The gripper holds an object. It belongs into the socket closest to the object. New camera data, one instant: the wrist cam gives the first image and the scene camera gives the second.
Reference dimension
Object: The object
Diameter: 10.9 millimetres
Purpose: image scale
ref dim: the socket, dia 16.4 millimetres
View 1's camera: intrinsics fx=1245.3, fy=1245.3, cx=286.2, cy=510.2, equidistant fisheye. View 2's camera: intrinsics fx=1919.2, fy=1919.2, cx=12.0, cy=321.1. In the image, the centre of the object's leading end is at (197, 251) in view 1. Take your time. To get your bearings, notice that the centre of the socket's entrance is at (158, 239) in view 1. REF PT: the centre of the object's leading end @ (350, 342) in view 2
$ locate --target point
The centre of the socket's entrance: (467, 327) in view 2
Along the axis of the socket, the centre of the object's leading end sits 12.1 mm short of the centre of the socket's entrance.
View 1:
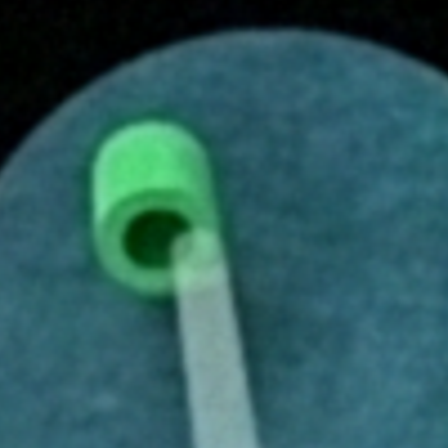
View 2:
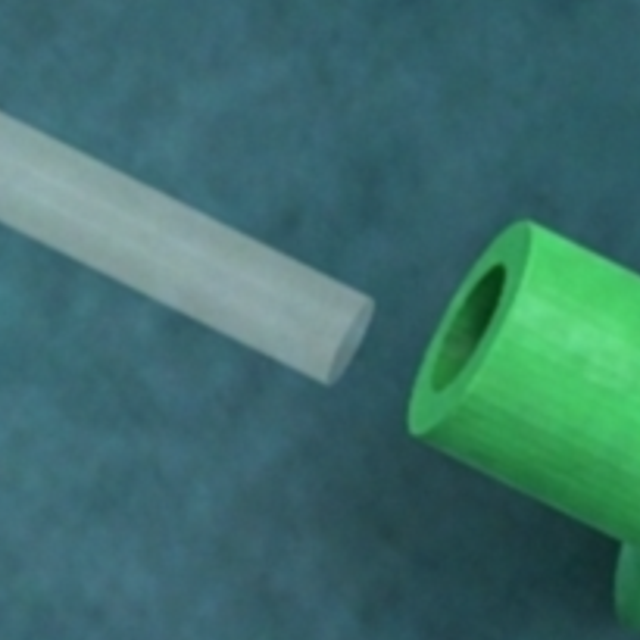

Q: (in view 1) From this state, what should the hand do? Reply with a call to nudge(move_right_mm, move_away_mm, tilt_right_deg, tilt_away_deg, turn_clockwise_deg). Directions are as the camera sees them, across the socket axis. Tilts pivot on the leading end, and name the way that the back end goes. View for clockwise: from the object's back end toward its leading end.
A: nudge(-8.2, 3.6, 0, 0, 0)
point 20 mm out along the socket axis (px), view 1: (163, 290)
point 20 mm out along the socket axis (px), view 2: (312, 249)
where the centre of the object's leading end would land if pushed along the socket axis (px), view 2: (447, 390)
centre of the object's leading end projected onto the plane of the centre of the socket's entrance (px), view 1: (193, 221)
